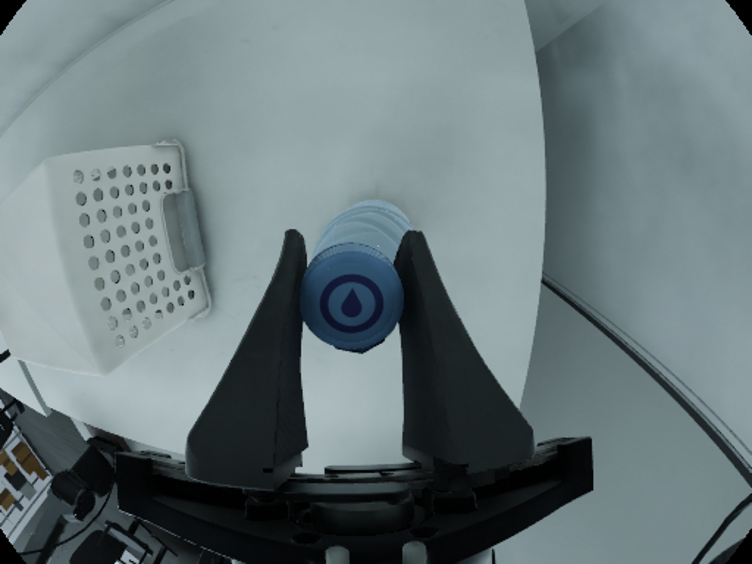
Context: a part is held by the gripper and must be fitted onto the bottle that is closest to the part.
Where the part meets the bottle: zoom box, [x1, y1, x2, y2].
[240, 120, 490, 370]
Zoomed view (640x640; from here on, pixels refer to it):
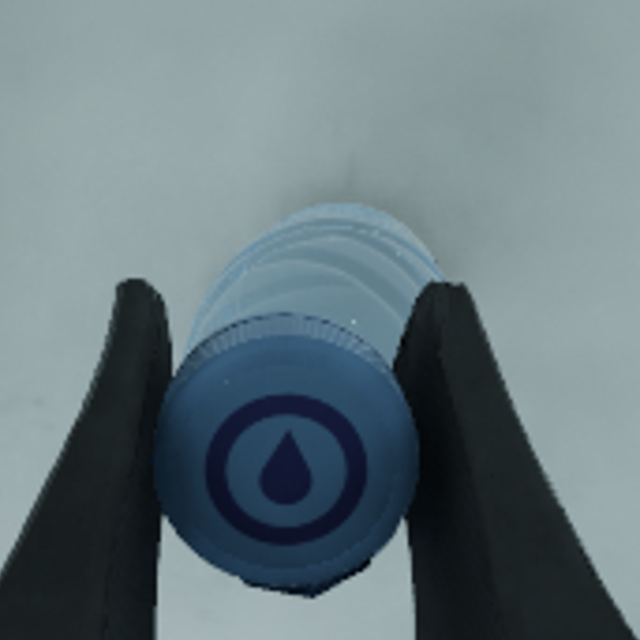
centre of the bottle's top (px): [291, 519]
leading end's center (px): [283, 431]
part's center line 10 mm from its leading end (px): [285, 461]
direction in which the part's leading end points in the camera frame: [-0.10, -0.32, 0.94]
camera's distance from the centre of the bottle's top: 10.8 cm
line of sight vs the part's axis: 20 deg
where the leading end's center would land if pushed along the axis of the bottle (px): [286, 424]
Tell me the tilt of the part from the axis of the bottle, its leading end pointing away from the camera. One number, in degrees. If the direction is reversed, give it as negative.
3
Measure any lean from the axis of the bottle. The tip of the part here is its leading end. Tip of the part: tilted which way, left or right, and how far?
7° to the left
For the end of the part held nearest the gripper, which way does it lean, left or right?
right
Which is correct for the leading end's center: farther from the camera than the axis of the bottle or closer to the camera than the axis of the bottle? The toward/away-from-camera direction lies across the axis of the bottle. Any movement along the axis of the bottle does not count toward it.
closer
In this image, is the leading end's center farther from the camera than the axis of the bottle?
no
